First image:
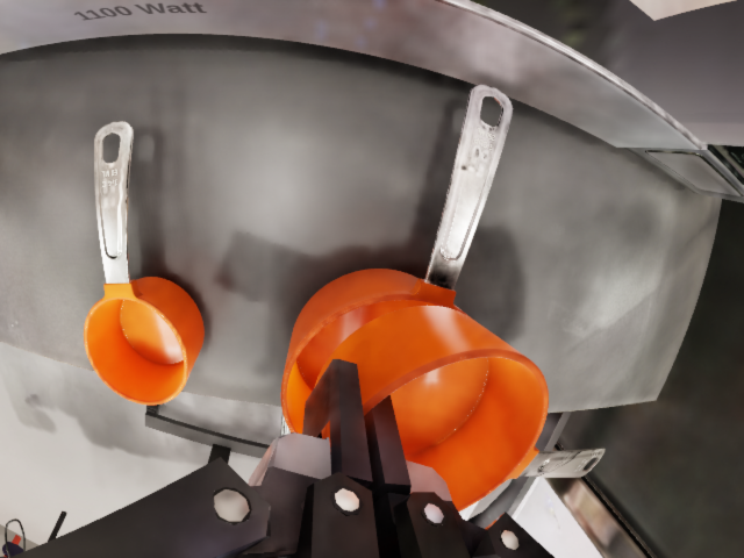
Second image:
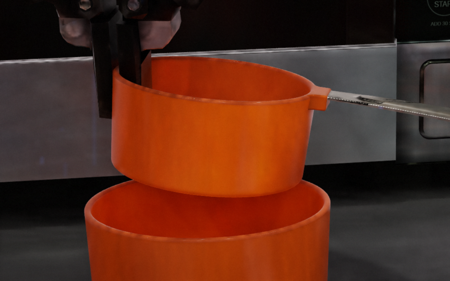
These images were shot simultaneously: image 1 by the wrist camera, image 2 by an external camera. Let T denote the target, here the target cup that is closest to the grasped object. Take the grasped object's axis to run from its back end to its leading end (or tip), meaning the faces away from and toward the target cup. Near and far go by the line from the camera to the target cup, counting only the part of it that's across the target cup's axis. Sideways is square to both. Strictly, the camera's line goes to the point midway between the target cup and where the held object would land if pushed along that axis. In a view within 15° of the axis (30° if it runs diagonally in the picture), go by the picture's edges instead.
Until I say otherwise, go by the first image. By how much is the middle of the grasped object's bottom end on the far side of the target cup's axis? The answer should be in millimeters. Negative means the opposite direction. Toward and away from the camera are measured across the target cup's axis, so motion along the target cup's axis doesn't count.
-7.8
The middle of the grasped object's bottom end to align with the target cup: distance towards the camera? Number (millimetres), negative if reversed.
-7.8
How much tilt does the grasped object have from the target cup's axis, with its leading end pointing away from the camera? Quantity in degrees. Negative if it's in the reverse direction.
-5
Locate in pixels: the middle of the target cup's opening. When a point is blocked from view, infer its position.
(393, 399)
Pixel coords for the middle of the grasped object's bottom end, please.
(408, 392)
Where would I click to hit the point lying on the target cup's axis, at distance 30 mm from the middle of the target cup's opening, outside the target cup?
(413, 450)
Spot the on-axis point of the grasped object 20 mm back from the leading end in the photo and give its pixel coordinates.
(430, 427)
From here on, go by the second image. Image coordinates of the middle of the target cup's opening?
(207, 201)
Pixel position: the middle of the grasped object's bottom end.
(206, 169)
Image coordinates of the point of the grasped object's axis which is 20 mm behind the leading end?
(211, 116)
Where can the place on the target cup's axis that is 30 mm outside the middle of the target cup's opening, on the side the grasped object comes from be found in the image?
(204, 120)
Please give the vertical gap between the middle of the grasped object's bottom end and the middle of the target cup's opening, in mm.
9.5
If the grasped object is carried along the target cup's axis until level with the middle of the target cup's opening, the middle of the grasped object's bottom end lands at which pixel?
(207, 193)
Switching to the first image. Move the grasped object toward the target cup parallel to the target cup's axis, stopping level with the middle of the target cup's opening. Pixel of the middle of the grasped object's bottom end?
(402, 379)
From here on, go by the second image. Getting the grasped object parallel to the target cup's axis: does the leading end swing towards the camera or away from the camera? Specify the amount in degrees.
1° towards
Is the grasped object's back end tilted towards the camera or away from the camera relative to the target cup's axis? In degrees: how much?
1° towards
